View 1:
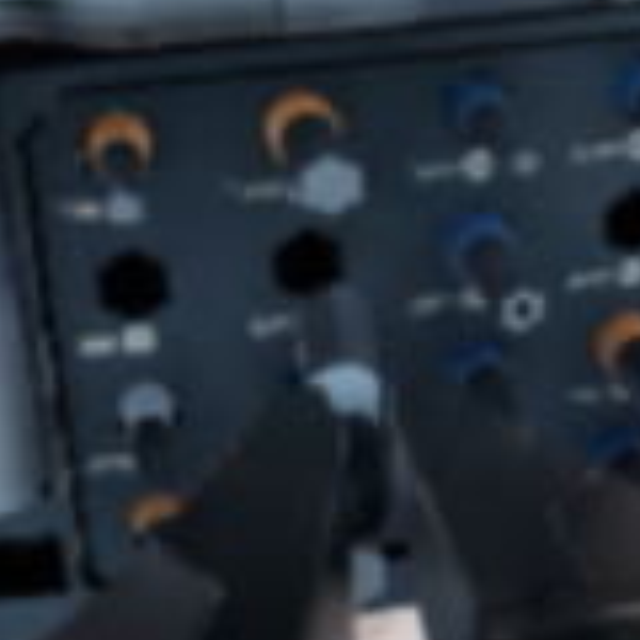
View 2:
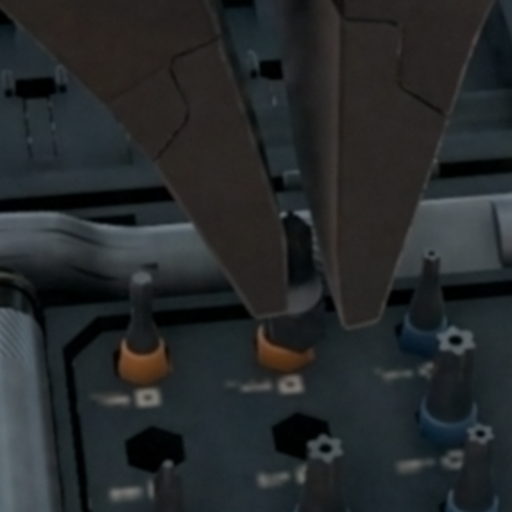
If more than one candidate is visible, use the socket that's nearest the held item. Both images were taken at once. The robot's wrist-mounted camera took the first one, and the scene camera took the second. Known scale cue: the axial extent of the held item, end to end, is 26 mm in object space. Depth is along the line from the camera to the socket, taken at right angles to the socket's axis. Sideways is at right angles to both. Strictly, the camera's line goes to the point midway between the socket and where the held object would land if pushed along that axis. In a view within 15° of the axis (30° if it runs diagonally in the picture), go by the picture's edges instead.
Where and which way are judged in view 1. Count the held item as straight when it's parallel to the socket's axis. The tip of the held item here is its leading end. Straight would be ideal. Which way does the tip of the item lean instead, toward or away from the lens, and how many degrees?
Toward the lens, 14°
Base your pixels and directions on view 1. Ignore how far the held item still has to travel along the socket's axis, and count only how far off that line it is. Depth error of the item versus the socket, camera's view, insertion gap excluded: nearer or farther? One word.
nearer
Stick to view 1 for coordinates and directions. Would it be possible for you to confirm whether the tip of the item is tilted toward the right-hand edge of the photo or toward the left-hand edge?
It is tilted toward the right-hand edge.
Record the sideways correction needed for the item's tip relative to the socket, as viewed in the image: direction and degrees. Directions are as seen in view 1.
Left, 9°
